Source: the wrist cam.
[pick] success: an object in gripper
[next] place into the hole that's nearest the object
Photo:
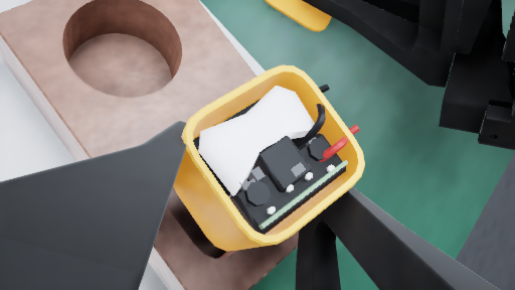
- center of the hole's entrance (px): (227, 181)
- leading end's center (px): (237, 183)
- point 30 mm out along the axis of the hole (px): (260, 149)
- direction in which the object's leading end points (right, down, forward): [-0.31, 0.30, 0.91]
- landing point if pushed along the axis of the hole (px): (227, 191)
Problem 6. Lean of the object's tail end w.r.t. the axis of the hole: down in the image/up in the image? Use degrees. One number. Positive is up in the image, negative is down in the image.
-2
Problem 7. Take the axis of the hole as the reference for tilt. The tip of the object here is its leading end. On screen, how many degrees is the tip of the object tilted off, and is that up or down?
2°, up
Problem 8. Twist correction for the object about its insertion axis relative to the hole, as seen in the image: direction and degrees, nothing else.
counterclockwise 2°
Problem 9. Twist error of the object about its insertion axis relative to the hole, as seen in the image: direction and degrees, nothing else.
clockwise 2°
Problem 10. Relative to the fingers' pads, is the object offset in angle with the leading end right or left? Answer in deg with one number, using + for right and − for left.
0
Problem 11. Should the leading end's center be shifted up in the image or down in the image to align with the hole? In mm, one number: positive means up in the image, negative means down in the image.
3.0
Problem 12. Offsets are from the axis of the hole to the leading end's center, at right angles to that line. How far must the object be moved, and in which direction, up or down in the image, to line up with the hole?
3.0 mm up
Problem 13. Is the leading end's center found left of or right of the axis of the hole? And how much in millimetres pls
right, 0.3 mm
